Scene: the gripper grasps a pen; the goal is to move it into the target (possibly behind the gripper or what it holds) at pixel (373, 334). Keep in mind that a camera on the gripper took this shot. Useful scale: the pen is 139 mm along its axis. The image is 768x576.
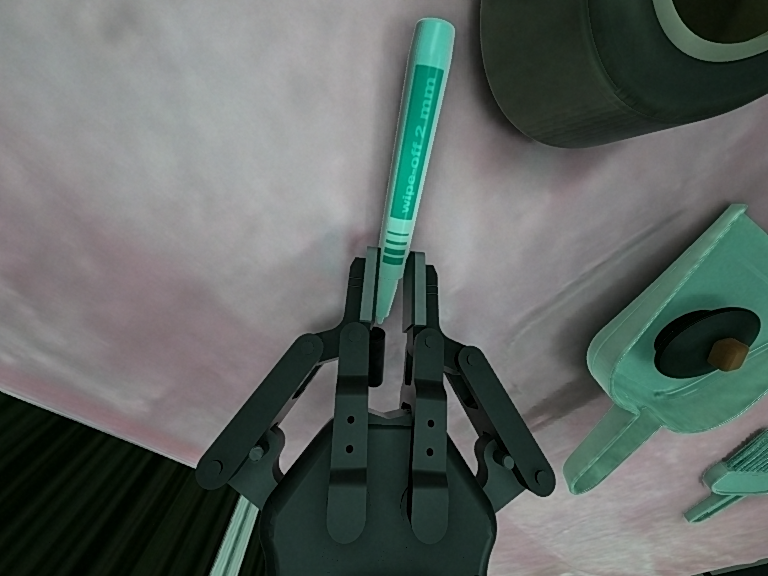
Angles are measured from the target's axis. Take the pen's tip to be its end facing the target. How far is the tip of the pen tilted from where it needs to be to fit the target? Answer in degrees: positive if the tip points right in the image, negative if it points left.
-9°

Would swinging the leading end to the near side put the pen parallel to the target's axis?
yes

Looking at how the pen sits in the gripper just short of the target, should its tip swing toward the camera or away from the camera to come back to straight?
Its tip should swing 3° toward the camera.

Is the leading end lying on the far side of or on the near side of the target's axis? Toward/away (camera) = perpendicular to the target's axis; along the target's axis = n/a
far side

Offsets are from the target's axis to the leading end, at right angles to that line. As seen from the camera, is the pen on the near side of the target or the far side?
far
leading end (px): [379, 323]
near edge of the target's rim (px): [372, 340]
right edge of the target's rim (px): [382, 333]
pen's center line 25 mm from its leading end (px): [385, 290]
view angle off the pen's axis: 51 deg
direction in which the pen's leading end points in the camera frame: [-0.16, 0.85, 0.51]
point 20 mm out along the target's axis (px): [372, 307]
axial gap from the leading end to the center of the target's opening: 6.6 mm
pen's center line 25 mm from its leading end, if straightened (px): [379, 289]
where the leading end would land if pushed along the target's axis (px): [379, 331]
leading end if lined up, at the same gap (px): [372, 325]
